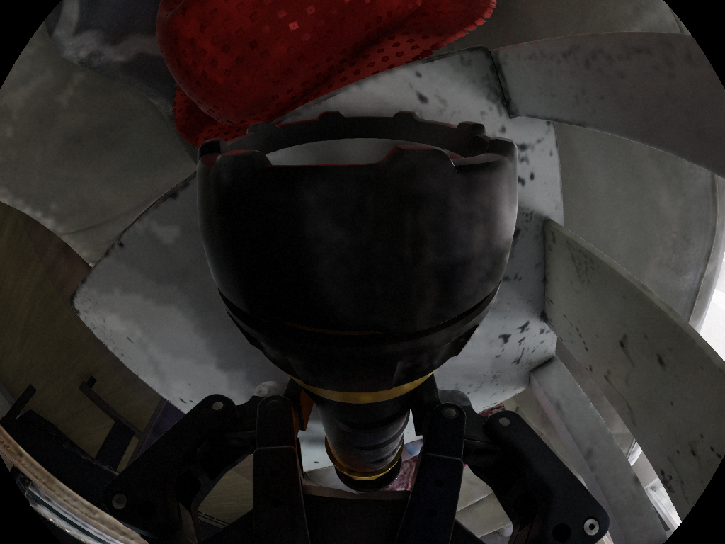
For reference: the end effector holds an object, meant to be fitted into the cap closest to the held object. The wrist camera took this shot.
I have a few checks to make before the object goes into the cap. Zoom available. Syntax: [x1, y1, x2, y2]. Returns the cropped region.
[190, 200, 500, 510]
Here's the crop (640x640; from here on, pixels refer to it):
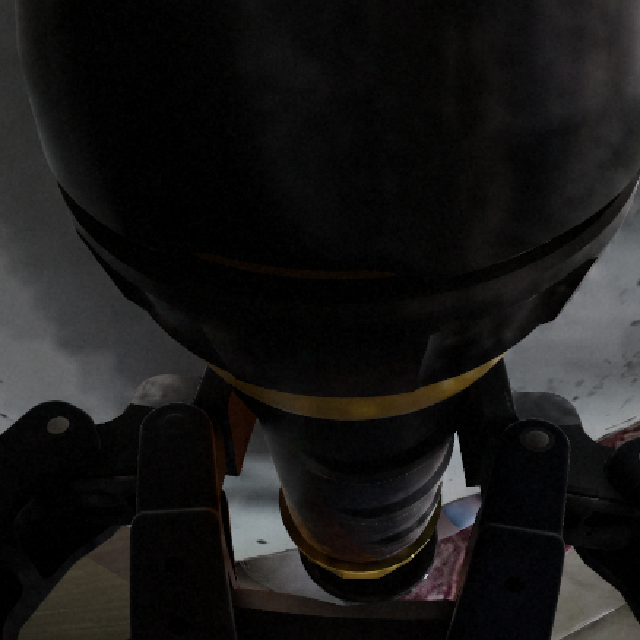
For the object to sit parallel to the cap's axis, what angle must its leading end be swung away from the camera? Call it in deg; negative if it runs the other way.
-3
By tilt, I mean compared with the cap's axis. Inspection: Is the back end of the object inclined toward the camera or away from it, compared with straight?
The back end is inclined 3° toward the camera.
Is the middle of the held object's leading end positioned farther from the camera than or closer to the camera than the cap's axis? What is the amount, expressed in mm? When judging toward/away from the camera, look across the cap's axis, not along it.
farther, 1.9 mm
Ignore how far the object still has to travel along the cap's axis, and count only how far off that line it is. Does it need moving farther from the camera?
No.
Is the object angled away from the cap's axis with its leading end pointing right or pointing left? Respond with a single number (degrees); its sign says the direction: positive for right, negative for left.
0
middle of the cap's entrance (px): [368, 538]
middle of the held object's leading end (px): [360, 518]
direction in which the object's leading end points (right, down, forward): [0.02, 0.79, 0.61]
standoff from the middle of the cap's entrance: 19.0 mm
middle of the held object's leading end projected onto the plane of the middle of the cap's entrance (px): [361, 533]
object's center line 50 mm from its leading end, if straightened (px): [359, 461]
